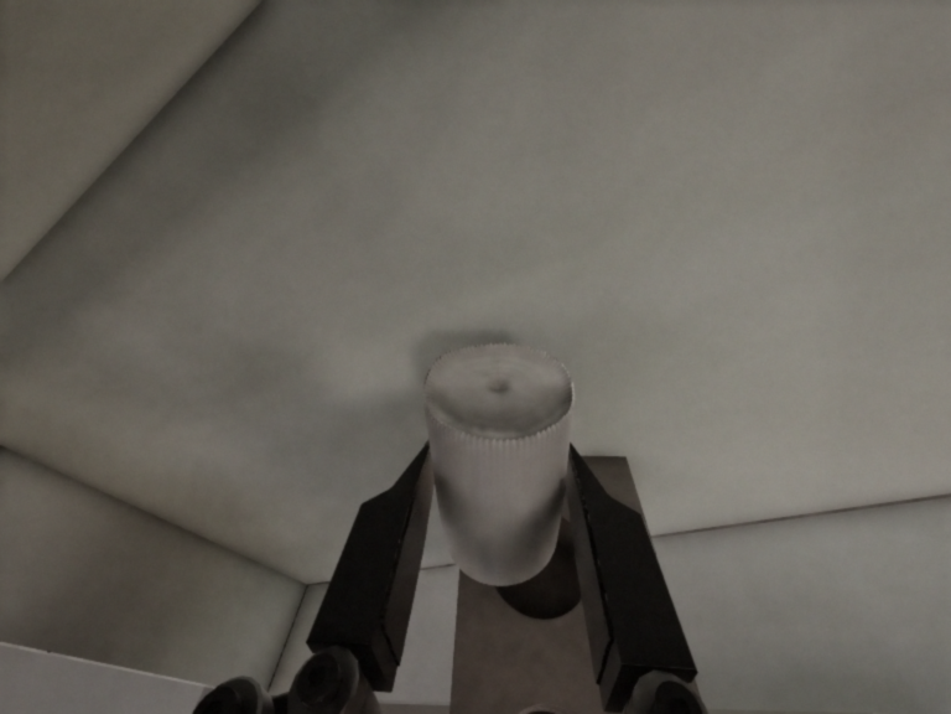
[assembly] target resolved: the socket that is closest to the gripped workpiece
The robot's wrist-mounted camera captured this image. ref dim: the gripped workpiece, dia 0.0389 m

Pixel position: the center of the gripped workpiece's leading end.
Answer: (499, 527)

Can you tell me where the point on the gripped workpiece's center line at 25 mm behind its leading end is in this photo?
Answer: (498, 481)

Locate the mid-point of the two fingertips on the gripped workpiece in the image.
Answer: (499, 433)

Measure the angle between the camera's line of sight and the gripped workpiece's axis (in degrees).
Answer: 30

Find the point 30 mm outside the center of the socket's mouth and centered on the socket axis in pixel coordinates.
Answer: (544, 522)

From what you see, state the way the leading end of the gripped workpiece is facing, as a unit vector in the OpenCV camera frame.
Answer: [0.05, 0.82, 0.57]

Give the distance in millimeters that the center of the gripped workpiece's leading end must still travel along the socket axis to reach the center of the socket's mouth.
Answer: 26 mm

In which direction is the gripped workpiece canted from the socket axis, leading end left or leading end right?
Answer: Right

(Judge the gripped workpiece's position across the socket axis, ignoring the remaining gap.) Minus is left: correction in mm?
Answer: 14 mm

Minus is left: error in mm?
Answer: -14 mm

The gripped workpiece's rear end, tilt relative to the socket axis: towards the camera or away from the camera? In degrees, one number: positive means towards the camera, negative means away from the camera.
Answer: -6

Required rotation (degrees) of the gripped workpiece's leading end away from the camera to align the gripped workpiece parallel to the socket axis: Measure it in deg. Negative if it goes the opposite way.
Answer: 6
